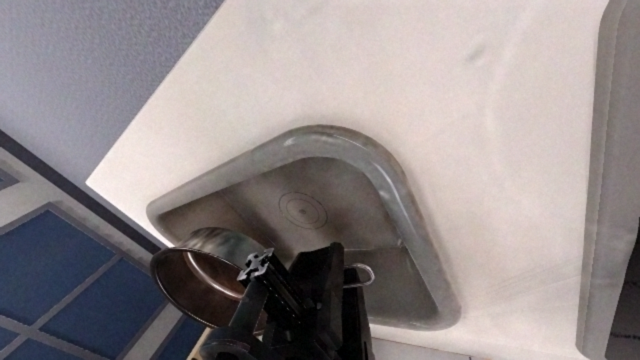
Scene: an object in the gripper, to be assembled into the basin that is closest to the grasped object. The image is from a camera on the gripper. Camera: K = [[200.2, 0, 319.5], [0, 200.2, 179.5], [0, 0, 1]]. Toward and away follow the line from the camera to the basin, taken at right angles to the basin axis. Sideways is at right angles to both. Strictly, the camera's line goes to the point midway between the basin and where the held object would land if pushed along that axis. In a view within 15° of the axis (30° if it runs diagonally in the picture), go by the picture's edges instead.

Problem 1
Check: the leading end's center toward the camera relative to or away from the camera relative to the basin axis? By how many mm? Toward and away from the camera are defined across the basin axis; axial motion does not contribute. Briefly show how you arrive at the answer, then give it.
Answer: Leading end at [235, 265], basin at [273, 266]
Gap along the axis ≈ 8.4 mm
Pushed straight in, it lands at [241, 256]
Its miss has a component of 6.4 px away from the camera
Scale that way ≈ 0.46 px/mm
Offset = 6.4 / 0.46 = 13.9 mm
=> away, 13.9 mm
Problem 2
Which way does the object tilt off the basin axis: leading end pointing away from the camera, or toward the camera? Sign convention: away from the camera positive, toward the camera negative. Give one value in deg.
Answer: 11
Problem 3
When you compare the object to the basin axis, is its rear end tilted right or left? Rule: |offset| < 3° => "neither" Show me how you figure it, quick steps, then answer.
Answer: Leading end at [235, 265]
20 mm back along its center line: [220, 287]
If it were straight, that would be at [219, 289]
The difference has a component of 0.3 px right
At about 1.33 px/mm, that's 0.3 / 1.33 = 0.2 mm
Its rear end leans asin(0.2 / 20) = 1° that way, so its leading end points left
=> neither
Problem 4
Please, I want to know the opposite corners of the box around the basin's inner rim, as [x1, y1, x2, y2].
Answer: [143, 133, 453, 332]
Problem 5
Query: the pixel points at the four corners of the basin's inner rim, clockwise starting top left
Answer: [143, 218], [352, 133], [453, 332], [252, 303]
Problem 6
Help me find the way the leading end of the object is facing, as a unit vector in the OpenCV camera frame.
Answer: [0.21, -0.48, 0.85]
